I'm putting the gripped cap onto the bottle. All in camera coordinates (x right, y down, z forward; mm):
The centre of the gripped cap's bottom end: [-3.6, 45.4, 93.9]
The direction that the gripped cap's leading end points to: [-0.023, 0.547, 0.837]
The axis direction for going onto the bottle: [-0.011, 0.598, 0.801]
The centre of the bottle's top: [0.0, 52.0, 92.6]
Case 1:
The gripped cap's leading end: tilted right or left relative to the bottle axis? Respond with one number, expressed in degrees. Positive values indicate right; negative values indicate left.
-1
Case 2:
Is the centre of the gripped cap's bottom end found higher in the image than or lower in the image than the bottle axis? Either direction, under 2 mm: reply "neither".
Higher
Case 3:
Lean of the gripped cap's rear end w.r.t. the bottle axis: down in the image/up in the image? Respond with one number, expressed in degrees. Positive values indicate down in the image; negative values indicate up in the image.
4
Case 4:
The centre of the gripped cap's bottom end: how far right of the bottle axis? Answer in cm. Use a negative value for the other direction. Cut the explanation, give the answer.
-0.36
